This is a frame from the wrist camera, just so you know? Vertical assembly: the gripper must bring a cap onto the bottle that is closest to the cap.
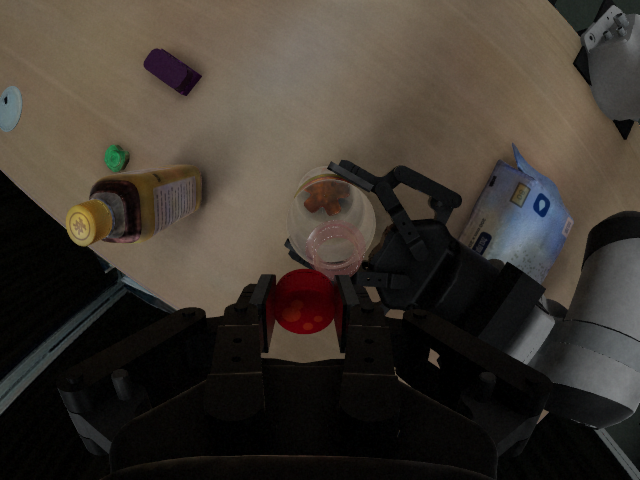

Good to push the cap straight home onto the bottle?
No. Tilt the cap's tail end 12 deg toward the camera, pivoting on its leading end. Move the cap 18 mm right and 14 mm toward the camera. Then push it straight on.
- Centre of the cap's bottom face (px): x=304, y=293
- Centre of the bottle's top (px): x=337, y=258
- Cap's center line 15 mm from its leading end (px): x=304, y=312
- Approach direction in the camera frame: [-0.03, -0.28, 0.96]
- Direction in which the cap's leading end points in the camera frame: [-0.04, -0.47, 0.88]
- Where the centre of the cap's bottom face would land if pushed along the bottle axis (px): x=304, y=287
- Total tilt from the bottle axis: 12 deg
